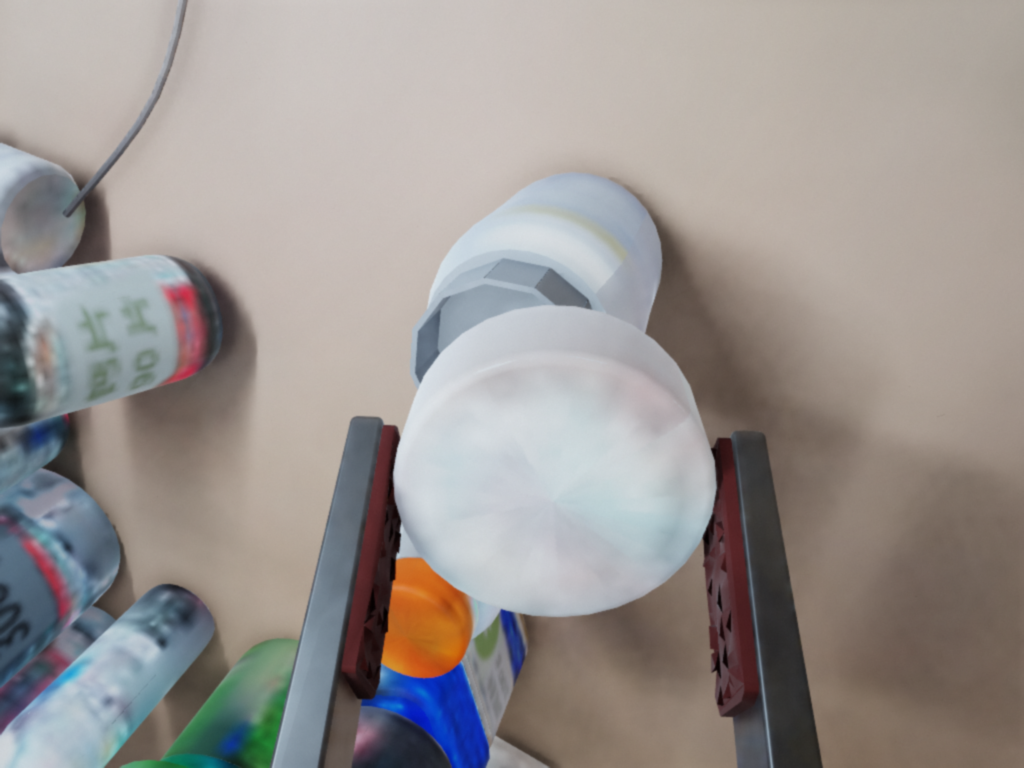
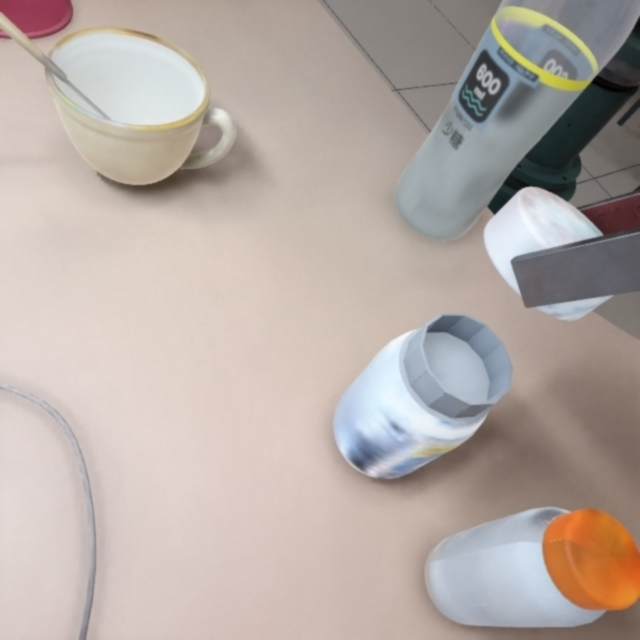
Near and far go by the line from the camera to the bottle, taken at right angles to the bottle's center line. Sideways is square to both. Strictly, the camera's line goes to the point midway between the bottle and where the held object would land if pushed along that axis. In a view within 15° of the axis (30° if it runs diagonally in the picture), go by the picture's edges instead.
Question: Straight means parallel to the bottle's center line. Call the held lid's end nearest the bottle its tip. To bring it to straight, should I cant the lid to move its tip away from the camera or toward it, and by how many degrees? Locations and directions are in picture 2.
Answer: Tip away from the camera, 12°
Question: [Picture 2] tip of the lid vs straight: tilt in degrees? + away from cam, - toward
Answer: -12°
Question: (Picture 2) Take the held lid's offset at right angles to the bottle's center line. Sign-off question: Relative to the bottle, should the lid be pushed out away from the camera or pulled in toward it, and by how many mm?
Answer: In toward the camera, 21.2 mm
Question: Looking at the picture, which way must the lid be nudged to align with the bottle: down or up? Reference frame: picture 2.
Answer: Down
